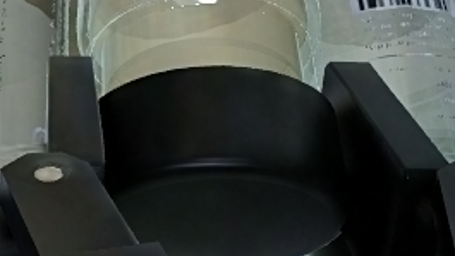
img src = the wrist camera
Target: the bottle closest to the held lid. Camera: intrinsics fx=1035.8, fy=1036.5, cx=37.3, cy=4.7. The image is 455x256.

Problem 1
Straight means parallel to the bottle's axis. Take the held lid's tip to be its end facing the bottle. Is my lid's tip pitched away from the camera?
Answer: No.
